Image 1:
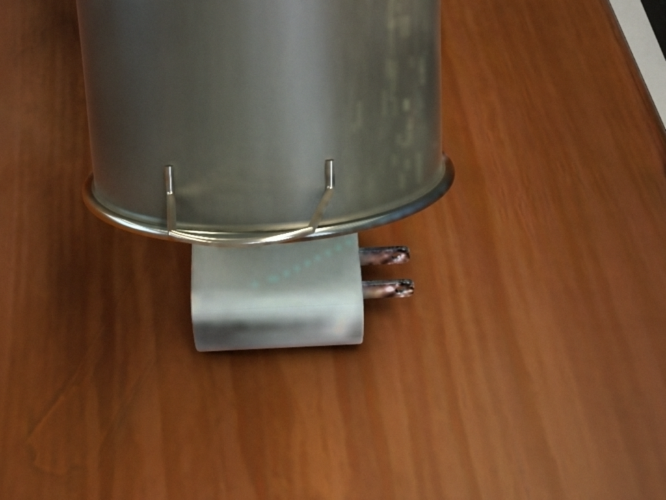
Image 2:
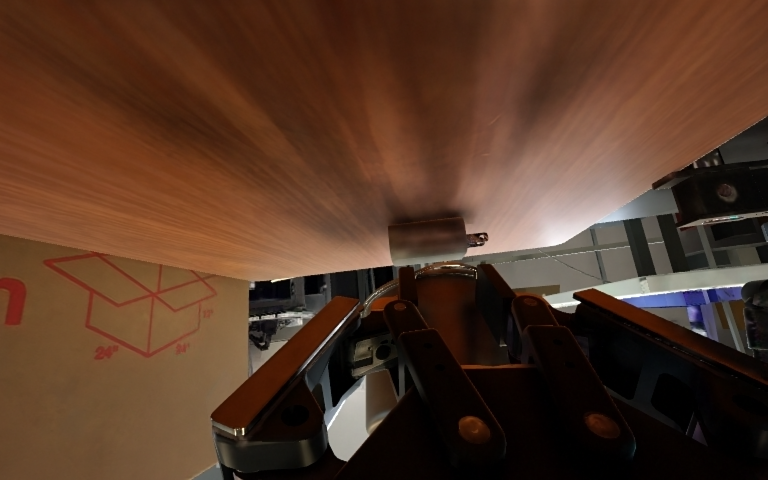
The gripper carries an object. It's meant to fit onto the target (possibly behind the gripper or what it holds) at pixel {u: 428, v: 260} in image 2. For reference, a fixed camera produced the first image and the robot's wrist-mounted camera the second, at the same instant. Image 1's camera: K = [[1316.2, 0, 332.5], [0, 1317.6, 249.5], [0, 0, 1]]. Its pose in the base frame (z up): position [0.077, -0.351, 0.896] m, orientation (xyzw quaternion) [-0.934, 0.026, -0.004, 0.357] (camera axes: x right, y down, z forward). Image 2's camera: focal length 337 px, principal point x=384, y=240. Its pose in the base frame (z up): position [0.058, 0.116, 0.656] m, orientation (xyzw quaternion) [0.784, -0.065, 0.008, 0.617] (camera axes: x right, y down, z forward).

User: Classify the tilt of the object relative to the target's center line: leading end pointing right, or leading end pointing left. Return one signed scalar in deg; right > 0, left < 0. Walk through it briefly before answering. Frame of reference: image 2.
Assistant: Leading end at x=434, y=313
10 mm back along its center line: x=436, y=327
If it were straight, that would be at x=436, y=329
The difference has a component of 0.3 px right
At about 1.6 px/mm, that's 0.3 / 1.6 = 0.2 mm
Its tail end leans asin(0.2 / 10) = 1° that way, so its leading end points left
So: -1
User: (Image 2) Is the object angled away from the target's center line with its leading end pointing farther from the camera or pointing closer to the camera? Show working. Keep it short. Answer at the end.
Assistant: If it were straight, the object would be seen about 89° from end-on
It's seen about 62° from end-on
Its tail end leans 89 - 62 = 27° closer to the camera, so its leading end points farther from the camera
So: Farther
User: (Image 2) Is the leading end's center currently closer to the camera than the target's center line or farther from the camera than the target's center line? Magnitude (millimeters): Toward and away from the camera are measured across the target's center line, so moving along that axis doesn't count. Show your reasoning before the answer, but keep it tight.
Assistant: Image 2: leading end at x=434, y=313, target at x=428, y=260
Image 1: leading end at x=270, y=180, target at x=274, y=254
Let g be the gap along the axis, d the offset away from image 2's camera, and s the offset to the right in image 2
s ≈ -0.2 mm
In image 2 it looks 34.4 mm out along the axis: 0.99 g + 0.17 d = 34.4
In image 1 it looks 19.3 mm out along the axis: 0.67 g - 0.75 d + 0.02 s = 19.3
Solving: g = 34.0 mm, d = 4.6 mm
So: Farther, 4.6 mm
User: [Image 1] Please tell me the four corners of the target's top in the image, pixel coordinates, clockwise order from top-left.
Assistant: x=191, y=219, x=356, y=212, x=363, y=291, x=188, y=299
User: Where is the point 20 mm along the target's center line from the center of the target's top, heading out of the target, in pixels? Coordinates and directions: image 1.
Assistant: x=271, y=205
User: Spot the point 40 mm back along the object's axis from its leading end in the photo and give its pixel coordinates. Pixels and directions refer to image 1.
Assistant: x=261, y=27
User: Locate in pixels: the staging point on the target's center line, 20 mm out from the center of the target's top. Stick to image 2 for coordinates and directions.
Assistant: x=432, y=290
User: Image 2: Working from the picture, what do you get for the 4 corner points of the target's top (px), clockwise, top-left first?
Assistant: x=390, y=260, x=468, y=251, x=461, y=260, x=393, y=267
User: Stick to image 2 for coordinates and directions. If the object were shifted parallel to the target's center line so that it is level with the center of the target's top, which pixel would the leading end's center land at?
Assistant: x=428, y=261
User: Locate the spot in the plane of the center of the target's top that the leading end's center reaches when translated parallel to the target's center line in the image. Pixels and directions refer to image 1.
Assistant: x=275, y=267
